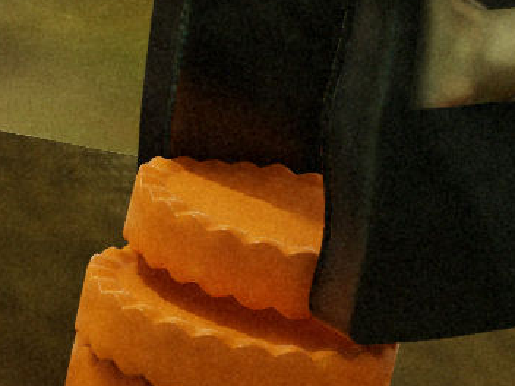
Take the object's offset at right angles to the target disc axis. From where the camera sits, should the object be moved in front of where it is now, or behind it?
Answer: in front

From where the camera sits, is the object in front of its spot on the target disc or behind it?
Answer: behind

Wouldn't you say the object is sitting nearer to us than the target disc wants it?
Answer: No

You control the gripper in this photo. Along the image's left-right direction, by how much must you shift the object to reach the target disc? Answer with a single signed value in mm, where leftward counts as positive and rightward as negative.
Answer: +2.4 mm

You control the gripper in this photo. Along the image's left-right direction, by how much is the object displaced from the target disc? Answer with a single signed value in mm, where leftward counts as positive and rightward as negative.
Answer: -2.4 mm

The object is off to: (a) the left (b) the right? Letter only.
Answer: b
